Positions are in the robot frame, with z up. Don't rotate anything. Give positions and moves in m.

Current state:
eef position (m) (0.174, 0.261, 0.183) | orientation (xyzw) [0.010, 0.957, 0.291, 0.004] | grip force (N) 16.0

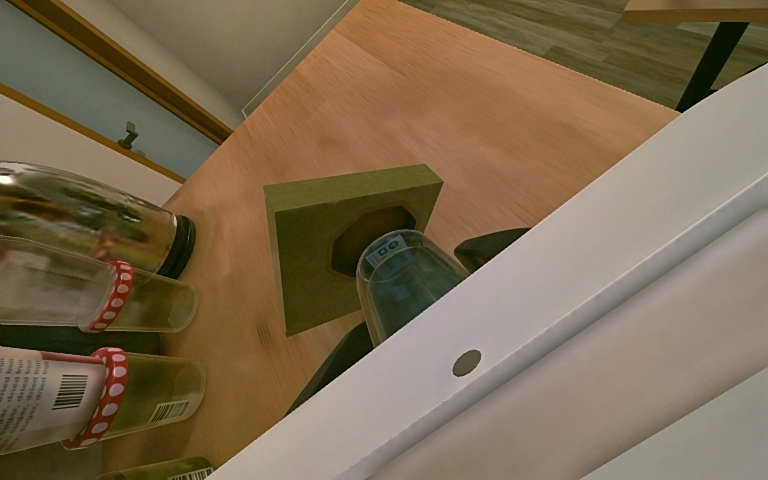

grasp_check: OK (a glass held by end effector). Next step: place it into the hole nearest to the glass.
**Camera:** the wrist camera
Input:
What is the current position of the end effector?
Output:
(0.174, 0.261, 0.183)
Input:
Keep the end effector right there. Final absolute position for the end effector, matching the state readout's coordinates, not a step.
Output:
(0.174, 0.261, 0.183)
